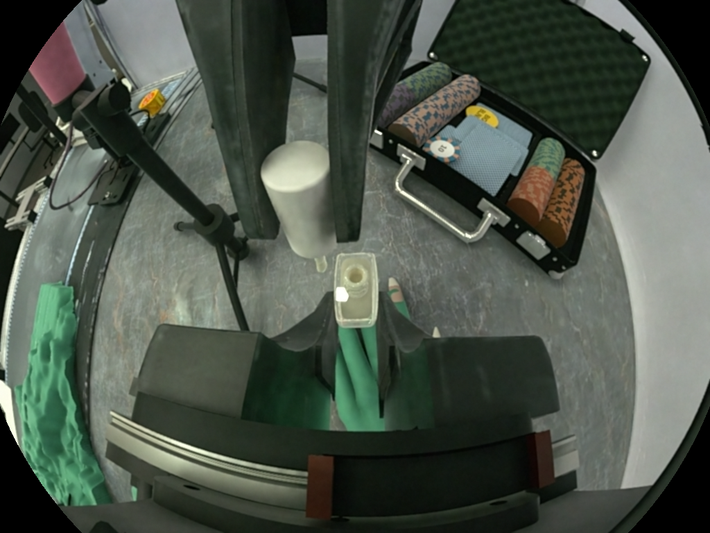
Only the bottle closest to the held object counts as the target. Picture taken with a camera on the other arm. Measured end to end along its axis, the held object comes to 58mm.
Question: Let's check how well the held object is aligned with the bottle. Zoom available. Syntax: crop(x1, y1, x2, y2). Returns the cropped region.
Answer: crop(260, 220, 360, 320)
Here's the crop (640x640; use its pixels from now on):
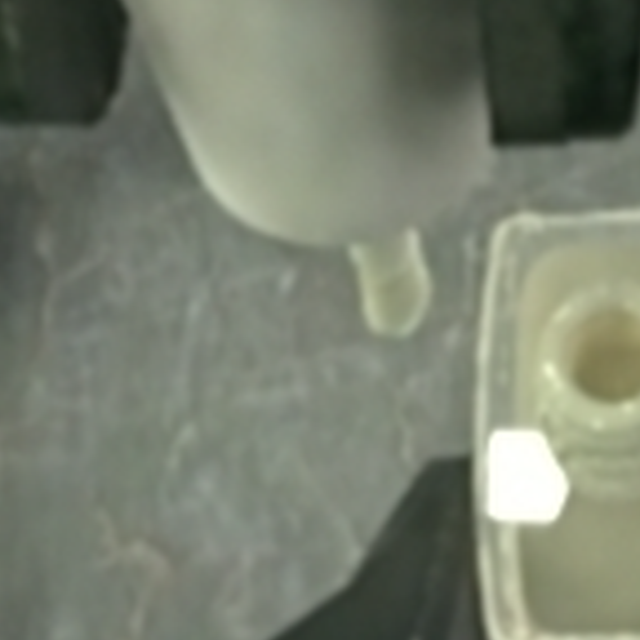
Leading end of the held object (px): (403, 319)
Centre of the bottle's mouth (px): (613, 354)
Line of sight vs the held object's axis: 23°
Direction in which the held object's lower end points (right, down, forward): [-0.01, 0.39, 0.92]
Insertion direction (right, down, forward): [0.03, 0.34, 0.94]
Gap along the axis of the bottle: 11.5 mm
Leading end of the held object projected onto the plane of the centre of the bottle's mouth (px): (427, 374)
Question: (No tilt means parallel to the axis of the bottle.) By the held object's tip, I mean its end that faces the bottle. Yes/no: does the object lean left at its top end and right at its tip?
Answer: no
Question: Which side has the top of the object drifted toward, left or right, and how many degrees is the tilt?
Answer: Right, 3°
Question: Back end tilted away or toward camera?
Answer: away
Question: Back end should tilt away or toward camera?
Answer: toward
